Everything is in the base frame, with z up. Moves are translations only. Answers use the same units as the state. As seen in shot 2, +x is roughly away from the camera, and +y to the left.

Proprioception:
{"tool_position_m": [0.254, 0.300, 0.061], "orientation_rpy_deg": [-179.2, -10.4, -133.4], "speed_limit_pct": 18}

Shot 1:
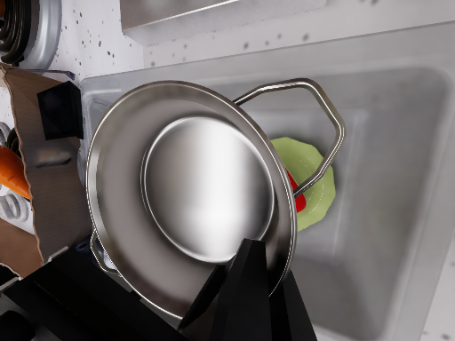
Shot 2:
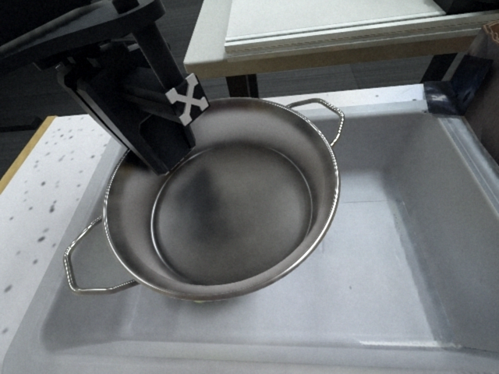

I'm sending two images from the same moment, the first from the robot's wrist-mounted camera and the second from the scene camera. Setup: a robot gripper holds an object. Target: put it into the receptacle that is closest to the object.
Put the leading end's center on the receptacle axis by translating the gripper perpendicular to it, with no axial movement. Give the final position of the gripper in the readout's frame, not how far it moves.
[0.265, 0.280, 0.061]
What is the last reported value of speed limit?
18%
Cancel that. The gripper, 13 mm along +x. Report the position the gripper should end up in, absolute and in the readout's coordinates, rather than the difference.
[0.267, 0.300, 0.061]
